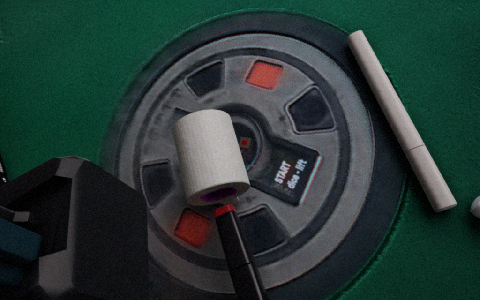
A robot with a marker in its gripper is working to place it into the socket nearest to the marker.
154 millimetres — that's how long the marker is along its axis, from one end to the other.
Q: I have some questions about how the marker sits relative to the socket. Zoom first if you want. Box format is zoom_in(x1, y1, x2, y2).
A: zoom_in(130, 170, 260, 300)
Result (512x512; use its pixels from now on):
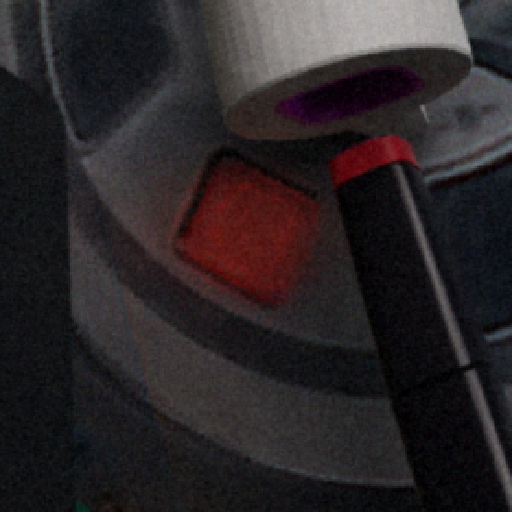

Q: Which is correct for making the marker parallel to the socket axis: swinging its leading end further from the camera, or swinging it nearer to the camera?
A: nearer

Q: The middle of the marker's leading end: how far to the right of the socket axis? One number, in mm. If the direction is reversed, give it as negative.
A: 0.4

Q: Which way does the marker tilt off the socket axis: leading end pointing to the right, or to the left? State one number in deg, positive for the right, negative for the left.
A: -3.8

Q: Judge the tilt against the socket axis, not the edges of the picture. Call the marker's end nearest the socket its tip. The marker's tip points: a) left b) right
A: a

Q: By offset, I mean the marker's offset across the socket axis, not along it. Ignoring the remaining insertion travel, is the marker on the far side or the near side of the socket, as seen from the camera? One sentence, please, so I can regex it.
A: It is on the far side.

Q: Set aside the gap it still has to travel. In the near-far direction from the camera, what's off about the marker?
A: It's too far from the camera.

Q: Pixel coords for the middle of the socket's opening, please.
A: (351, 96)

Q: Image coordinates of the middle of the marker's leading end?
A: (368, 151)

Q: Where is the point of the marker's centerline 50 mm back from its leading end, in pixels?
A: (474, 477)

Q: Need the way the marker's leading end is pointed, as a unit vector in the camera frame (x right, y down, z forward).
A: [-0.32, -0.83, 0.45]

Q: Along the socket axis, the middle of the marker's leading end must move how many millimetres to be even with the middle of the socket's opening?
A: 6.8 mm

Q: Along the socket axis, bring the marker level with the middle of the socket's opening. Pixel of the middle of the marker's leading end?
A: (358, 110)
